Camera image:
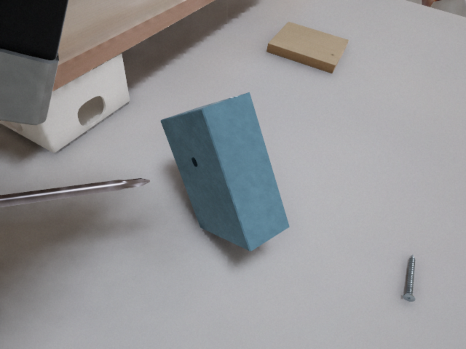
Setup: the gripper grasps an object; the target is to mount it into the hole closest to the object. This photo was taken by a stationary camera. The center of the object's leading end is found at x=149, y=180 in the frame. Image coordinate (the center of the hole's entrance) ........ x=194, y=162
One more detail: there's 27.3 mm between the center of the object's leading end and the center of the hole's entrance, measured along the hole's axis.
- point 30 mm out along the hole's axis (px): x=142, y=184
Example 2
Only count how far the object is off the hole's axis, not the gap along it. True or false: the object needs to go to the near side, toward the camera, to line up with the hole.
False
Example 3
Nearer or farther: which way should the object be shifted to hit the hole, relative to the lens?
Farther
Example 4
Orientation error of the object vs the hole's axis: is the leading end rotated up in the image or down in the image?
down
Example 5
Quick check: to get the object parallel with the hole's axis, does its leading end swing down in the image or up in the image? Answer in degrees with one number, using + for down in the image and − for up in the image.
-15
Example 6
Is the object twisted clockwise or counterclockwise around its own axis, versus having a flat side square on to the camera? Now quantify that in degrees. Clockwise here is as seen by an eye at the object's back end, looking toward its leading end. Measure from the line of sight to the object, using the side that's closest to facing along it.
Hard to tell from this view: somewhere between 27° clockwise and 22° counterclockwise. A closer look or another angle would help.
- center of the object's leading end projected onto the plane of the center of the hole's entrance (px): x=198, y=160
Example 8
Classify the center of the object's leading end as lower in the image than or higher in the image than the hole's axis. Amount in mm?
0 mm
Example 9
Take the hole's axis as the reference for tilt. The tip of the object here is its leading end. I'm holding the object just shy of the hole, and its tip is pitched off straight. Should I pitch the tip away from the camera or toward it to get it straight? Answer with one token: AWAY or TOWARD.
AWAY
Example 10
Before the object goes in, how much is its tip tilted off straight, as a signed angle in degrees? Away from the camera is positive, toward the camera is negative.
-4°
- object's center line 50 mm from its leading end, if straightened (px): x=38, y=228
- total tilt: 16°
